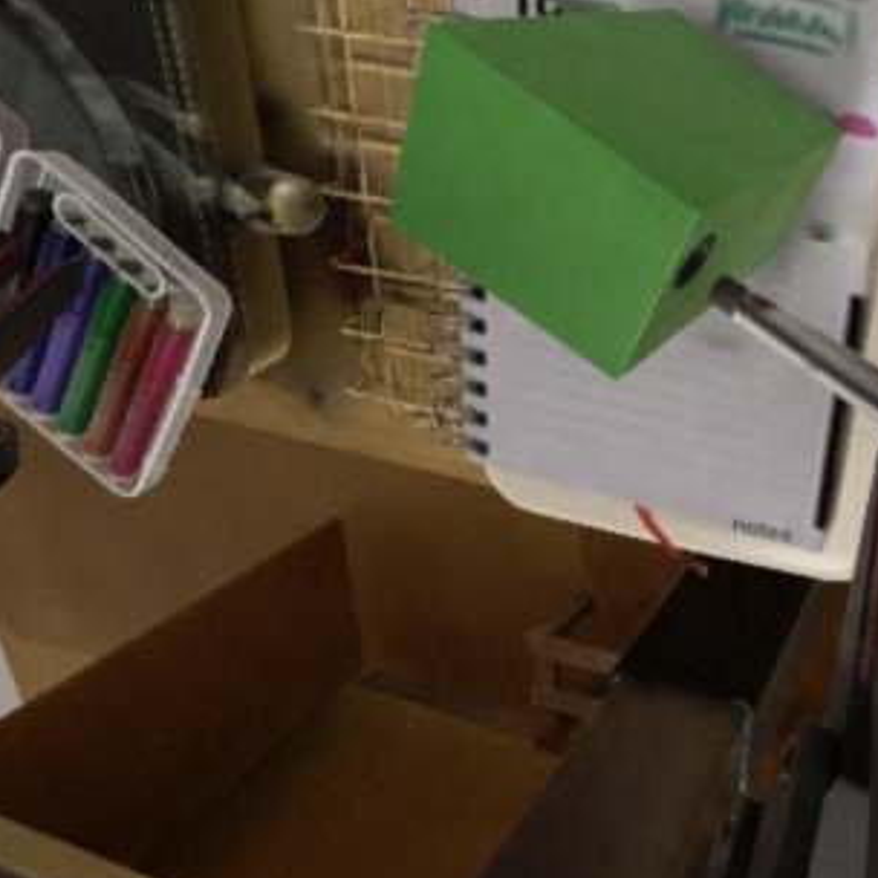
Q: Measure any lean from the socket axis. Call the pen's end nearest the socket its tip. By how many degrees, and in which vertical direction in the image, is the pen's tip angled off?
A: 1.6° down
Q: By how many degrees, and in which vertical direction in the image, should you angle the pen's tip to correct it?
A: 1.6° up
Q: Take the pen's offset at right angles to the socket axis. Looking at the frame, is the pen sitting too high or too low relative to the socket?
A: Too low
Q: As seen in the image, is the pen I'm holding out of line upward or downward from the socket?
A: downward
